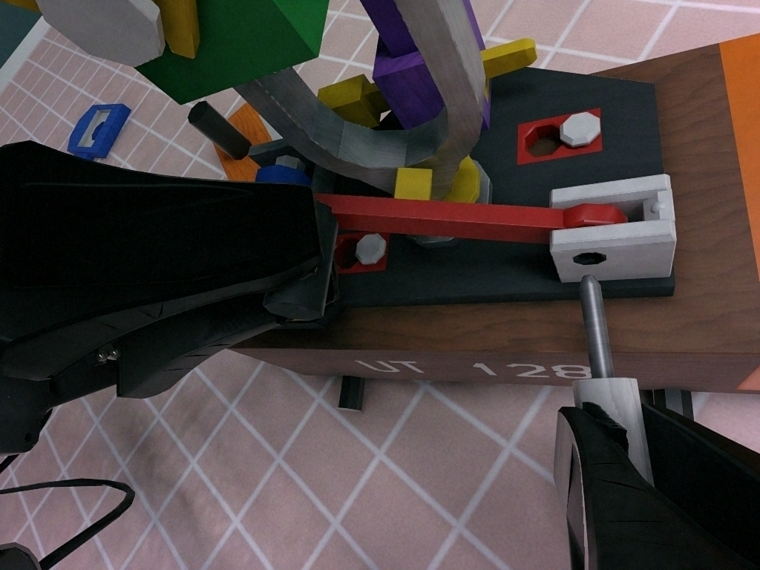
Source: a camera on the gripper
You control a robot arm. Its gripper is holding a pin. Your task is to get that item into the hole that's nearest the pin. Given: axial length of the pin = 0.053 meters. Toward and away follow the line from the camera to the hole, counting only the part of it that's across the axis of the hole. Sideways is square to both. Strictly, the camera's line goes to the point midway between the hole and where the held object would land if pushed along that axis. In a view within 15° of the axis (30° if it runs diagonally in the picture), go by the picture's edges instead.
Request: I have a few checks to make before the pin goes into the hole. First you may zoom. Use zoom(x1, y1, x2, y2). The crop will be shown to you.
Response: zoom(510, 220, 710, 420)
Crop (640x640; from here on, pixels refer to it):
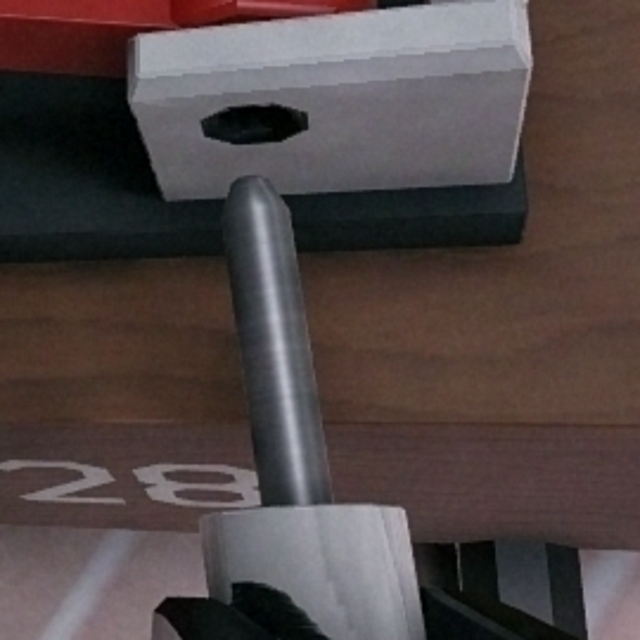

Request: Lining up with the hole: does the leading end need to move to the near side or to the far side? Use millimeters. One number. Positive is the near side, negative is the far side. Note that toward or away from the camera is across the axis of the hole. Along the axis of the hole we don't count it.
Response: -2

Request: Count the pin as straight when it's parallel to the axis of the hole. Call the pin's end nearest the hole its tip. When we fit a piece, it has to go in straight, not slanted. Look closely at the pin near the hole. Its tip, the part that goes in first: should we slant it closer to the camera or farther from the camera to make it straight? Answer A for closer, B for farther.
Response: B

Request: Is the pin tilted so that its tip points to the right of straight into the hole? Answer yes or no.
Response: no

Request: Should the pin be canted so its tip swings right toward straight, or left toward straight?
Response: Right
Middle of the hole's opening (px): [253, 124]
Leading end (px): [249, 178]
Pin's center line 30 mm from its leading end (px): [306, 564]
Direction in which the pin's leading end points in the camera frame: [-0.02, -0.96, 0.28]
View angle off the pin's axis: 75°
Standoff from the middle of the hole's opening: 6 mm
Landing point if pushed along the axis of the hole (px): [247, 113]
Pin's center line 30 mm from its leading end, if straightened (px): [262, 559]
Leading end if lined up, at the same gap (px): [256, 189]
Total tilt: 9°
